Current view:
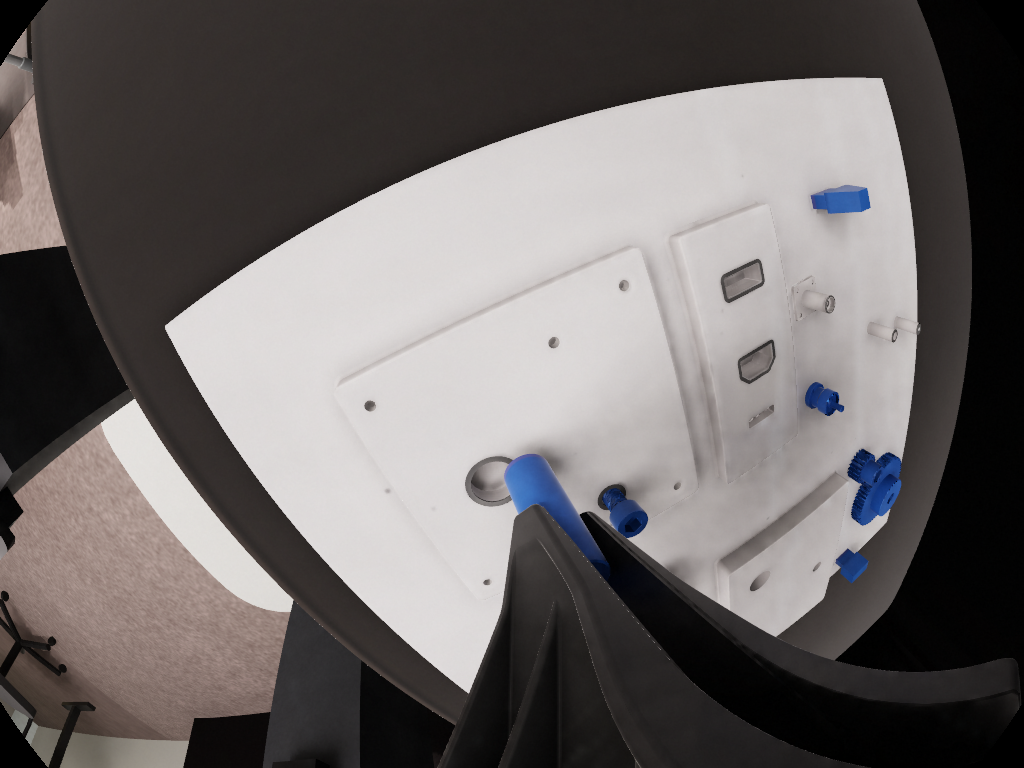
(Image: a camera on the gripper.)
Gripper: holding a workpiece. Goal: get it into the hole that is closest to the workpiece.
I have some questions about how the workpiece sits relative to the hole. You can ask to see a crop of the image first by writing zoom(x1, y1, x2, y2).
zoom(450, 370, 600, 520)
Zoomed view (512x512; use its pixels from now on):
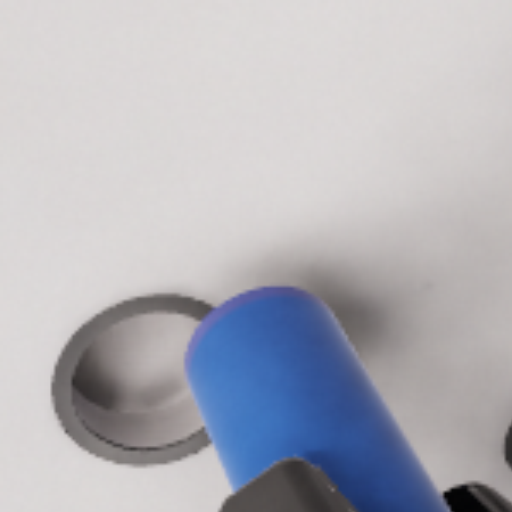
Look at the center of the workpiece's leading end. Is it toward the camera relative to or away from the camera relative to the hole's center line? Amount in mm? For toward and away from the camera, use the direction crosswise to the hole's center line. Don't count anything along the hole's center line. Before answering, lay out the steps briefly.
Leading end at [261, 350], hole at [153, 383]
Gap along the axis ≈ 7.1 mm
Pushed straight in, it lands at [244, 315]
Its miss has a component of 29.9 px toward the camera
Scale that way ≈ 8.05 px/mm
Offset = 29.9 / 8.05 = 3.7 mm
Answer: toward, 3.7 mm
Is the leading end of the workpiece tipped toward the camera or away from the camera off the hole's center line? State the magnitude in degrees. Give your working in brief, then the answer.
Leading end at [261, 350]
10 mm back along its center line: [291, 411]
If it were straight, that would be at [287, 405]
The difference has a component of 7.2 px away from the camera
At about 8.55 px/mm, that's 7.2 / 8.55 = 0.8 mm
Its tail end leans asin(0.8 / 10) = 5° that way, so its leading end points toward the camera
Answer: toward, 5°
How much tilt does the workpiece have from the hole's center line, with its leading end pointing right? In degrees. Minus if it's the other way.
-1
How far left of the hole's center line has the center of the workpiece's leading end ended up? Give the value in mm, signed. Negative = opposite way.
-11.3
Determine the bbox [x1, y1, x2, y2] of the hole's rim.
[71, 312, 233, 451]
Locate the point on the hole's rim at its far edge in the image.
[179, 444]
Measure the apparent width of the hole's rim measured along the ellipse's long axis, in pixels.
165 px
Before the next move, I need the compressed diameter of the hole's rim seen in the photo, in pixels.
133 px
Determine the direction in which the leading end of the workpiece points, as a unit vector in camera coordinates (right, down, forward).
[-0.25, -0.39, 0.88]
